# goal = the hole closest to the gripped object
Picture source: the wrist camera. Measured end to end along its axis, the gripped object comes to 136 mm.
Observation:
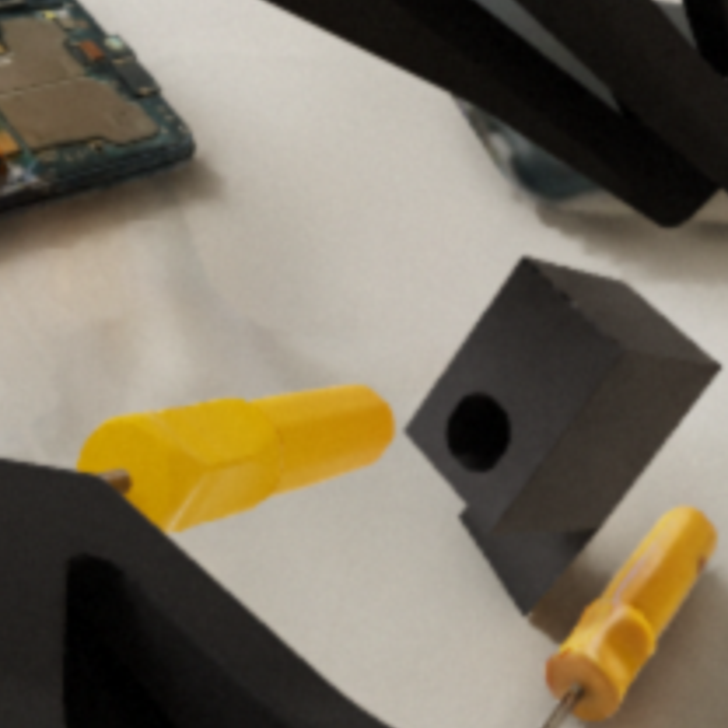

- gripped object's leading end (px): [365, 423]
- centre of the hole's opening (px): [477, 432]
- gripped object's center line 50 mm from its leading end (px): [129, 481]
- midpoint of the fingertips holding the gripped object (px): [15, 491]
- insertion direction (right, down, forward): [0.63, 0.17, 0.76]
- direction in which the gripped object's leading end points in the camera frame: [0.45, 0.04, 0.89]
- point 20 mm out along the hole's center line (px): [398, 427]
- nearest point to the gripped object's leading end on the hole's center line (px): [349, 425]
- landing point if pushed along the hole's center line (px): [492, 431]
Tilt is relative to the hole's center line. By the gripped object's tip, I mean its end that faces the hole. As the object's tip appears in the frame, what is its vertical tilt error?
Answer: Tip tilted up
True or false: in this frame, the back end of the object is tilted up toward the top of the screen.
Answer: False
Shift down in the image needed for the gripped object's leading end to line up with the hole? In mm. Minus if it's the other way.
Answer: 0.3
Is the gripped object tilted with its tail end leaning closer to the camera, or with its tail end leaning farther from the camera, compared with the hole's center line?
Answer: closer
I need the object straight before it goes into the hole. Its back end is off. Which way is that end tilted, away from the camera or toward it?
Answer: Toward the camera.
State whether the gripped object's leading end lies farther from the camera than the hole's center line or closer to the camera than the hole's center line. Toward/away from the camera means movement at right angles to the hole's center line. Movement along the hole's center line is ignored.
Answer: closer
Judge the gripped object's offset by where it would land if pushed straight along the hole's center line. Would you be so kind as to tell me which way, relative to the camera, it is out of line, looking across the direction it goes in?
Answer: Toward the camera
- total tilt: 15°
